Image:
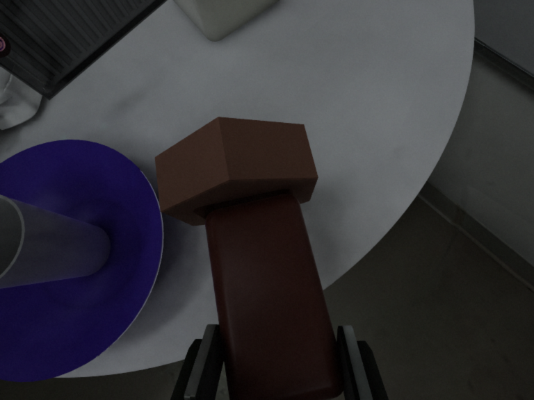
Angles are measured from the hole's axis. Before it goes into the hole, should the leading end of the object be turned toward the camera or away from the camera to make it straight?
toward
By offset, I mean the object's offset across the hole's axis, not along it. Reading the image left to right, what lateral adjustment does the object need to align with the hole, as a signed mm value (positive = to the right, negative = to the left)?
-4 mm
